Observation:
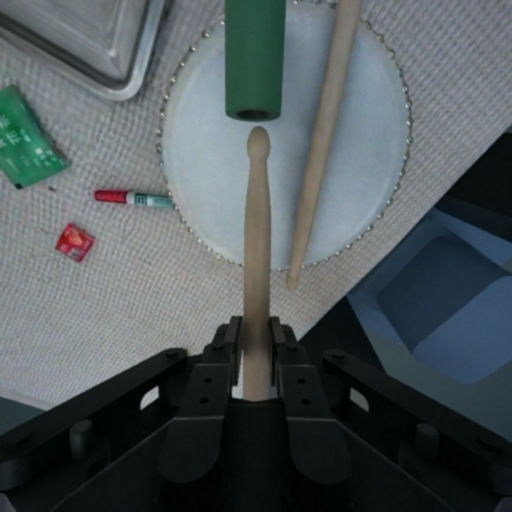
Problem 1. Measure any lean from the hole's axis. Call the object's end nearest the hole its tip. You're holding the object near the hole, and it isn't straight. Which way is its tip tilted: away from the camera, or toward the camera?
away

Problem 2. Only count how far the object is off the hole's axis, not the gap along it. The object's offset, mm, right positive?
3.2 mm

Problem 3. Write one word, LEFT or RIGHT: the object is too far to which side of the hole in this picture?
RIGHT

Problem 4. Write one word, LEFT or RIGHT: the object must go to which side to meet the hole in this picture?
LEFT
